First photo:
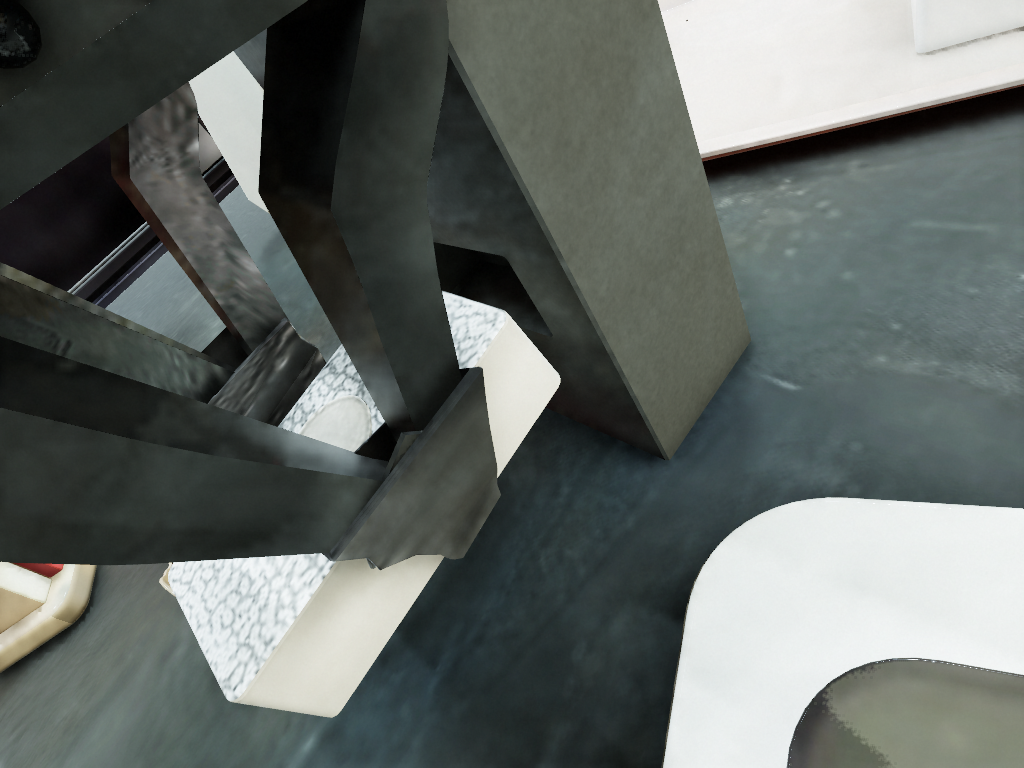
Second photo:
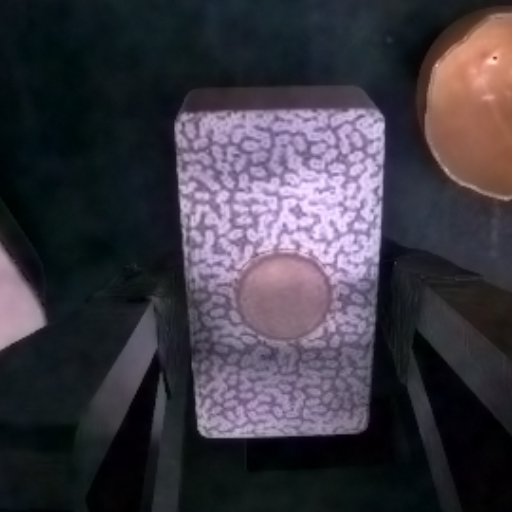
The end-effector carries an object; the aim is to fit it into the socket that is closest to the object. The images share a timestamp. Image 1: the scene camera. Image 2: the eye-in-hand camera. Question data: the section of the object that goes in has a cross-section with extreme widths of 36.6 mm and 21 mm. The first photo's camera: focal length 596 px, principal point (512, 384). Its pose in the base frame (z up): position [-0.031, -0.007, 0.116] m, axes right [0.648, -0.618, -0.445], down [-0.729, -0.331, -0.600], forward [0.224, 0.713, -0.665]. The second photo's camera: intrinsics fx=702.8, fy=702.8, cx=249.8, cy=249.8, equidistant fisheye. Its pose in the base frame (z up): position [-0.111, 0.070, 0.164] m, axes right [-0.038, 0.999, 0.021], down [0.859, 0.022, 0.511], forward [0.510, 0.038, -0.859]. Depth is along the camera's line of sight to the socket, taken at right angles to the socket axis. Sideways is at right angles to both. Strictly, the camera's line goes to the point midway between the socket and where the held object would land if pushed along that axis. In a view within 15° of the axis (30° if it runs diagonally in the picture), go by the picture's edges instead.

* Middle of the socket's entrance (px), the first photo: (470, 283)
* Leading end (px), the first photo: (476, 323)
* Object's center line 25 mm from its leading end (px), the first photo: (400, 428)
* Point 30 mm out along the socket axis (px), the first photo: (375, 391)
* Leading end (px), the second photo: (281, 408)
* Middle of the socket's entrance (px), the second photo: (325, 432)
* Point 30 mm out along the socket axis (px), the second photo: (330, 332)
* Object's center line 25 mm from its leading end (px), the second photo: (281, 313)
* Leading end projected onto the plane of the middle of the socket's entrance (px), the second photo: (281, 434)
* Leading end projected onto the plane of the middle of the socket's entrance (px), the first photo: (502, 293)
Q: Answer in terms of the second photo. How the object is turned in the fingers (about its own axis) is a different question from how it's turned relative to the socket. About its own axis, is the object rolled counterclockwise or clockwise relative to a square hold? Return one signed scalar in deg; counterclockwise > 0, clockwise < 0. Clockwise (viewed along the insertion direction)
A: 0
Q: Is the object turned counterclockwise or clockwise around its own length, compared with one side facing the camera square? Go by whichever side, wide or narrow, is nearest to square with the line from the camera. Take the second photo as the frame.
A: Counterclockwise
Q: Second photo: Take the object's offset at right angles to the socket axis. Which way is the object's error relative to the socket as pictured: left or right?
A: Left
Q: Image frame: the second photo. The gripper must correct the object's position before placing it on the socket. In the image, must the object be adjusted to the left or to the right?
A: To the right
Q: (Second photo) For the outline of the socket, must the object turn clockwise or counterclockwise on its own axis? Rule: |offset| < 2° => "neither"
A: neither
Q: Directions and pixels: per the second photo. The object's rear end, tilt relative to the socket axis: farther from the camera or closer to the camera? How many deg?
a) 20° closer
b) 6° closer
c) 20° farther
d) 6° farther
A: d
